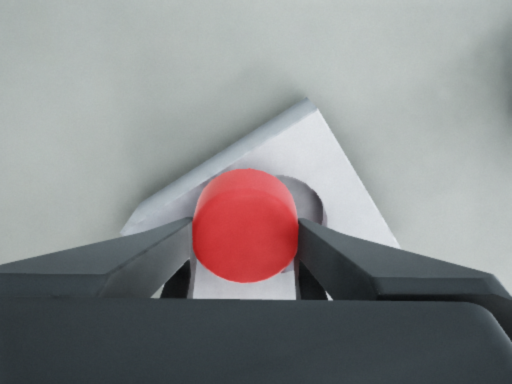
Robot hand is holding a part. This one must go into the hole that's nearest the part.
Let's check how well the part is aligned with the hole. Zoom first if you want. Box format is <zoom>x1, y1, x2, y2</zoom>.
<zoom>120, 20, 410, 310</zoom>
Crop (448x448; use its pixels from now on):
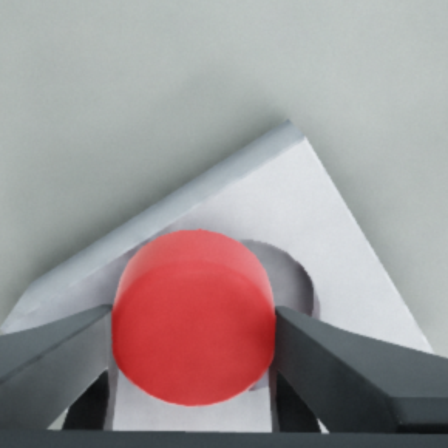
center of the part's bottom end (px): (194,301)
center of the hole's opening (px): (238,318)
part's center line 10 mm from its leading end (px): (193,325)
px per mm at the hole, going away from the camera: 4.6
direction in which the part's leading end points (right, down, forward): [0.00, -0.40, 0.91]
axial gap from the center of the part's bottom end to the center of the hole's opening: 4.5 mm
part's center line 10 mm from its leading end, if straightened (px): (194,320)
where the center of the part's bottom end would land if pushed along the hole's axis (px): (195,293)
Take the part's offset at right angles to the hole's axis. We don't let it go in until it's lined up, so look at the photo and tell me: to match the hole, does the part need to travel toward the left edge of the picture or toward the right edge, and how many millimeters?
Toward the right edge, 8.6 mm
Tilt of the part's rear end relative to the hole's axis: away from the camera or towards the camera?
away
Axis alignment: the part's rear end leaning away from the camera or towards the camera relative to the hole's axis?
away
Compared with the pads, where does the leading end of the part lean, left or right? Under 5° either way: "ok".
ok
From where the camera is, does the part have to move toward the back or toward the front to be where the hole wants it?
back
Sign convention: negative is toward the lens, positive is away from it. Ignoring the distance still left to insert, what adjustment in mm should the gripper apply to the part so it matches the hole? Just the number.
5.8
